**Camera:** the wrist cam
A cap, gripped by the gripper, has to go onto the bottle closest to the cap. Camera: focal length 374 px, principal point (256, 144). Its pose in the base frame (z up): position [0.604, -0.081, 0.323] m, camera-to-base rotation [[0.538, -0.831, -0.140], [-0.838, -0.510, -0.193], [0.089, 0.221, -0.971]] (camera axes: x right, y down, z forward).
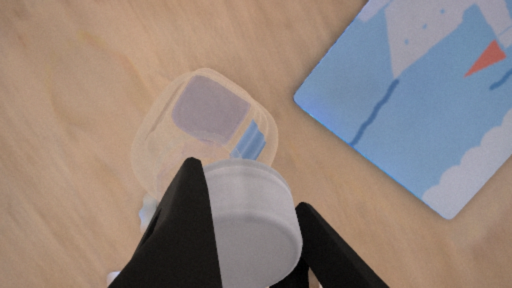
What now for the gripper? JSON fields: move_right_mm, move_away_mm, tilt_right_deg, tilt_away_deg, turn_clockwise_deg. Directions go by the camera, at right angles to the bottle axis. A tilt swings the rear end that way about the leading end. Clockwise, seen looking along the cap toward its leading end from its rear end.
{"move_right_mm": -11.1, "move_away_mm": 1.8, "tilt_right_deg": -1, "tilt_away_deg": -22, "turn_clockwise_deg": 0}

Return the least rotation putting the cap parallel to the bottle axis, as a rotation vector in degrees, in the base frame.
[-12, 19, 0]

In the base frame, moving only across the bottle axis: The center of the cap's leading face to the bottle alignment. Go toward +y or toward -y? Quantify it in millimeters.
8.8 mm +y

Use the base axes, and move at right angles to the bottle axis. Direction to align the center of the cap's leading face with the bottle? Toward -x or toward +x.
-x

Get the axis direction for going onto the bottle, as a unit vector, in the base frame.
[0.00, 0.00, -1.00]

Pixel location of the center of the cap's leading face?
(235, 197)

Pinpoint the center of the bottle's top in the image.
(198, 192)

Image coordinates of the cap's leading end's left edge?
(180, 197)

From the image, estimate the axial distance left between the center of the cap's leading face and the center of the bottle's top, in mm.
8.2

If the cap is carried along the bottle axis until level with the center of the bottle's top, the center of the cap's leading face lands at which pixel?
(234, 188)

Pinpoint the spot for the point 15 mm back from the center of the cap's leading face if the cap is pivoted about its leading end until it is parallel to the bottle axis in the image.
(237, 219)
